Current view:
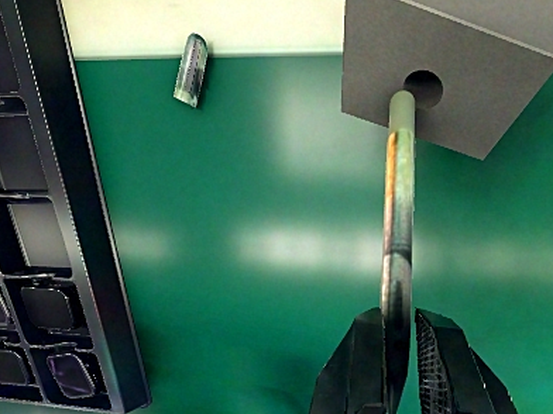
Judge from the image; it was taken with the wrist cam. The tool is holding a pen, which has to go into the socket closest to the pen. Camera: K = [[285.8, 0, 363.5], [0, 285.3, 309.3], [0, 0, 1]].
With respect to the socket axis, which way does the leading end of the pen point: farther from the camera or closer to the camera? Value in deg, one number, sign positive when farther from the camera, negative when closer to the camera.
0.0
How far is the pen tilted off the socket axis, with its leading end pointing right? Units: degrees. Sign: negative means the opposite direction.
-12.6
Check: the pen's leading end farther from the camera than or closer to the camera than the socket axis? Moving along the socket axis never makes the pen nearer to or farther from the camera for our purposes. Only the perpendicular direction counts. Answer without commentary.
Farther
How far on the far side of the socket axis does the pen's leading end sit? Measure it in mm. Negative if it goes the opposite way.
4.1
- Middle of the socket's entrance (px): (422, 90)
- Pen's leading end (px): (402, 100)
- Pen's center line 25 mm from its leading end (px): (400, 157)
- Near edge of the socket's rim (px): (429, 70)
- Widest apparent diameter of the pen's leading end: 25 px
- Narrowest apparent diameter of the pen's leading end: 21 px
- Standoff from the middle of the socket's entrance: 2.4 mm
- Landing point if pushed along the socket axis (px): (404, 95)
